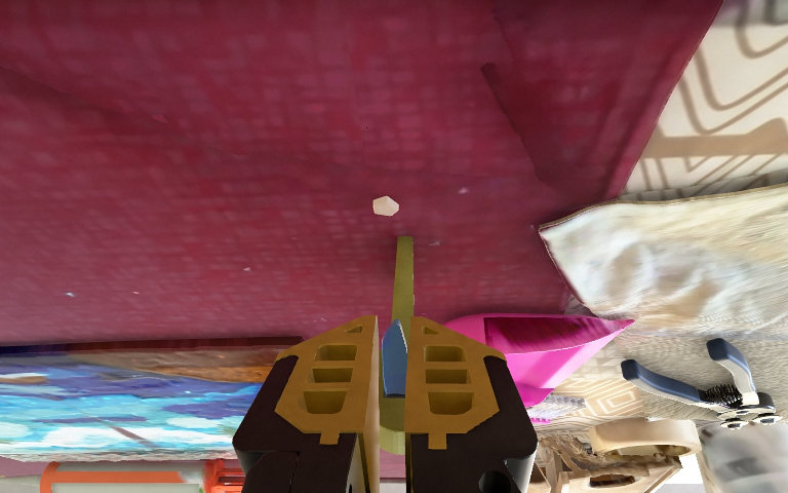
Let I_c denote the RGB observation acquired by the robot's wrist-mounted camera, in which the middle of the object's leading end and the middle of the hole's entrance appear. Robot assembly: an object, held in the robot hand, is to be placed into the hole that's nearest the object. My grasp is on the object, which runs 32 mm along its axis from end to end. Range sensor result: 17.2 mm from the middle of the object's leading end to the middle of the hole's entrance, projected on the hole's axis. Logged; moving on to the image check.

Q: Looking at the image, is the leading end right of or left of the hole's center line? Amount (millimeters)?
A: Left, 2.1 mm
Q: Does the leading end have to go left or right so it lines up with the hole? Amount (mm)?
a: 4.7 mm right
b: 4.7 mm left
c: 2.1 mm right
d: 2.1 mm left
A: c
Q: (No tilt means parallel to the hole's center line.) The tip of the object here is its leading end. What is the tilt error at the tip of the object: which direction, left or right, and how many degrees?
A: Right, 2°
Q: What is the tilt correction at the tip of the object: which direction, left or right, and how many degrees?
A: Left, 2°
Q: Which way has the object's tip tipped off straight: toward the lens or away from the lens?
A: Toward the lens, by 25°.
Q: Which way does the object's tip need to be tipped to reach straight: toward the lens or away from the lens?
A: Away from the lens, by 25°.
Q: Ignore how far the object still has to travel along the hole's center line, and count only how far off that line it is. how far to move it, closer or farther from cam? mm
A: farther, 7.2 mm
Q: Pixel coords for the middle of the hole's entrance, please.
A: [402, 386]
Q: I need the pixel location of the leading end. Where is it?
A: [396, 391]
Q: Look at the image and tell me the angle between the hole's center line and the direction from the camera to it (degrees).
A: 17°
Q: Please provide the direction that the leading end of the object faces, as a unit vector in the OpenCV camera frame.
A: [0.03, 0.83, 0.55]
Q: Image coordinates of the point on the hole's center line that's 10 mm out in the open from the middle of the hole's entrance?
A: [402, 377]
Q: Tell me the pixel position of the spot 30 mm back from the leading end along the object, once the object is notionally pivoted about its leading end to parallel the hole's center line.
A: [396, 362]
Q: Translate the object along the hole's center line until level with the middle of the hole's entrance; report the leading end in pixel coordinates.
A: [396, 404]
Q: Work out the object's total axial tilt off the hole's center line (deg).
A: 25°
